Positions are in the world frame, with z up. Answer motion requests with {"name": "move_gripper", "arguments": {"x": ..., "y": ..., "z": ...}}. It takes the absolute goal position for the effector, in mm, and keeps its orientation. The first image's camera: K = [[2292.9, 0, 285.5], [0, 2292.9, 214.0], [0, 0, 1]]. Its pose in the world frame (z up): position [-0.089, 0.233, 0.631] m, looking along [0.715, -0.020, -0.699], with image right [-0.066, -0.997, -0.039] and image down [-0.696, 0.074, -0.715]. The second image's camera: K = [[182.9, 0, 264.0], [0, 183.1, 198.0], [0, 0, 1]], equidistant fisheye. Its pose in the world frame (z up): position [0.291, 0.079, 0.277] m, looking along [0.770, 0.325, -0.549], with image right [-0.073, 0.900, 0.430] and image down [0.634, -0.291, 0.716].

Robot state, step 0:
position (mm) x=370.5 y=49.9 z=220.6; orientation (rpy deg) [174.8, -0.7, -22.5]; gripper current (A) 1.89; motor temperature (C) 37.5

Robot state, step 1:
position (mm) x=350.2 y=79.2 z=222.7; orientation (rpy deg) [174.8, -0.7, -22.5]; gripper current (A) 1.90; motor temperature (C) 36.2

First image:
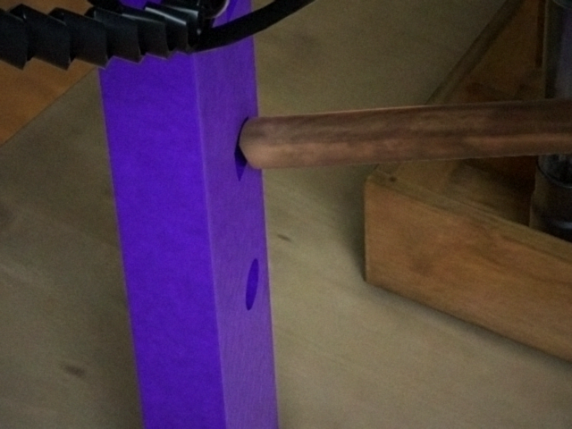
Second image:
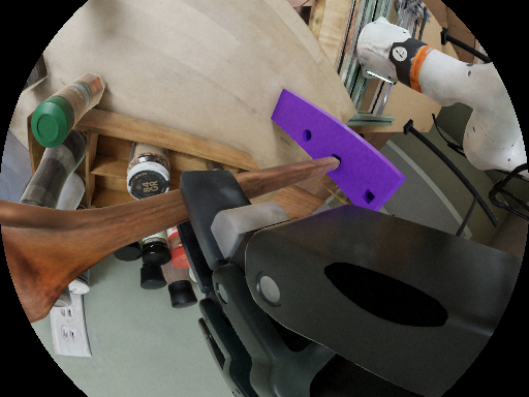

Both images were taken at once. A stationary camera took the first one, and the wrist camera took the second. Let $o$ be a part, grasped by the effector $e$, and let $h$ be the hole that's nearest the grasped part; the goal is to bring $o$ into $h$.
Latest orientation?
[174.8, -0.7, -22.5]
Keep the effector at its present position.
{"name": "move_gripper", "arguments": {"x": 350.2, "y": 79.2, "z": 222.7}}
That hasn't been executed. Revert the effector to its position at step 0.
{"name": "move_gripper", "arguments": {"x": 370.5, "y": 49.9, "z": 220.6}}
